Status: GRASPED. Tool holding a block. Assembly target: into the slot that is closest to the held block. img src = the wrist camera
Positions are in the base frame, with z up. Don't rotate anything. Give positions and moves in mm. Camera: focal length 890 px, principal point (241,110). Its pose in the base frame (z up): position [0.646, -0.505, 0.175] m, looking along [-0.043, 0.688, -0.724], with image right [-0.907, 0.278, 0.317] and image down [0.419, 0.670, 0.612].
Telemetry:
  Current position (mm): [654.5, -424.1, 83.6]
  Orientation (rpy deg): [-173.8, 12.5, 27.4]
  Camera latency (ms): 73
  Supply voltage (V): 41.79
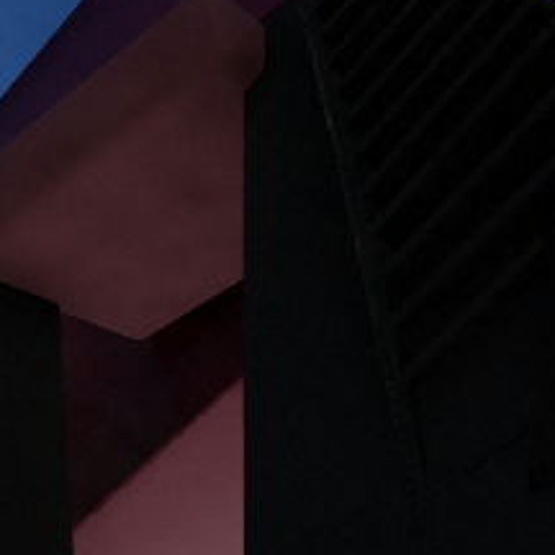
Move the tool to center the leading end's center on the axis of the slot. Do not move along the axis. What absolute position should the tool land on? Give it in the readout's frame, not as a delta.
[655.8, -423.4, 75.6]
